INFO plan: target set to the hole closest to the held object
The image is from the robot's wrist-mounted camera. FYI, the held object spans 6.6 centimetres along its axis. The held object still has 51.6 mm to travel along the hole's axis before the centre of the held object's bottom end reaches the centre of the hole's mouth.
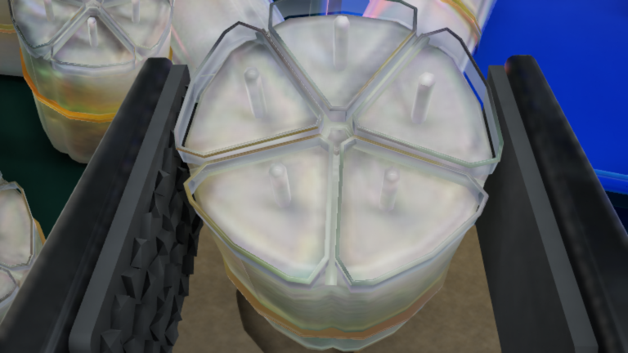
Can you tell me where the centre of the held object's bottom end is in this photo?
[336, 255]
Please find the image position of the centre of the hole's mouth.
[311, 295]
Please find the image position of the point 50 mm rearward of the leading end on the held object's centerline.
[337, 154]
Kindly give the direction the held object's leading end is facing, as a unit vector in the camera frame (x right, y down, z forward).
[0.03, 0.37, 0.93]
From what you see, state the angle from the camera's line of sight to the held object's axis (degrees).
16 degrees
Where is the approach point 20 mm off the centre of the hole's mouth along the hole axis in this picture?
[328, 277]
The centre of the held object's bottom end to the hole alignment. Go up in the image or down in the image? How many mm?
Up, 3 mm
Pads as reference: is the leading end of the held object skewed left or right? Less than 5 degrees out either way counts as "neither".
neither
